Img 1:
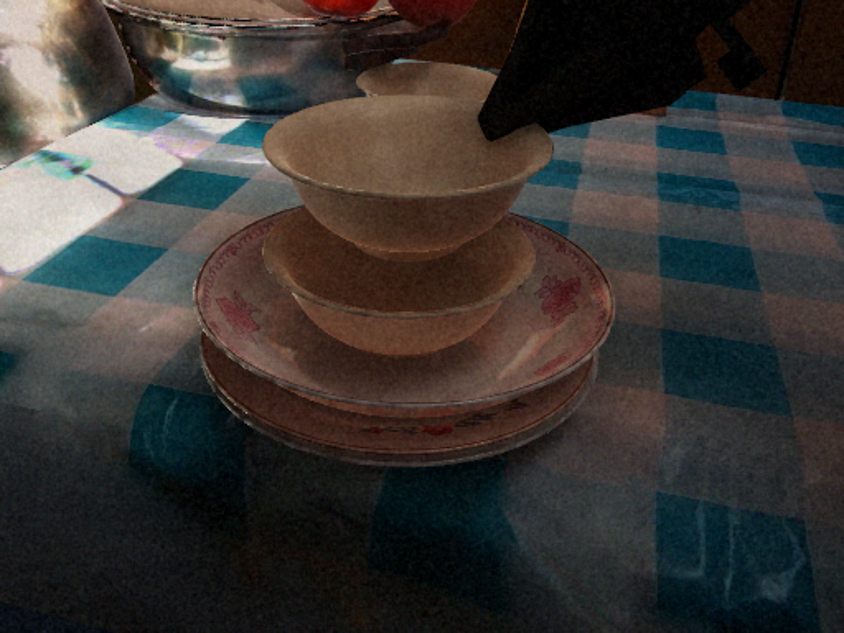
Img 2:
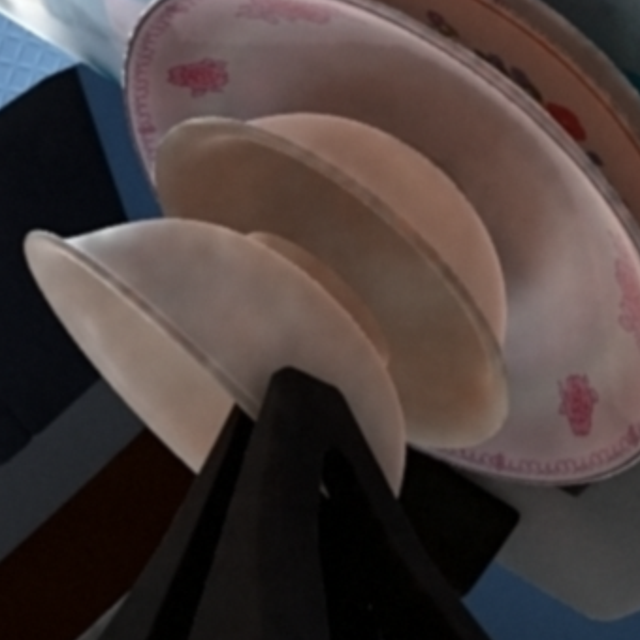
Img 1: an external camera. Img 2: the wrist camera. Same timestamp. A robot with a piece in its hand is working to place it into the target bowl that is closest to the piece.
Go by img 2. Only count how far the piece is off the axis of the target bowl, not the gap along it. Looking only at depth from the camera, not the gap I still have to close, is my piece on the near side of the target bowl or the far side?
It's on the near side.
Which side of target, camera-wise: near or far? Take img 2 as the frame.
Near.
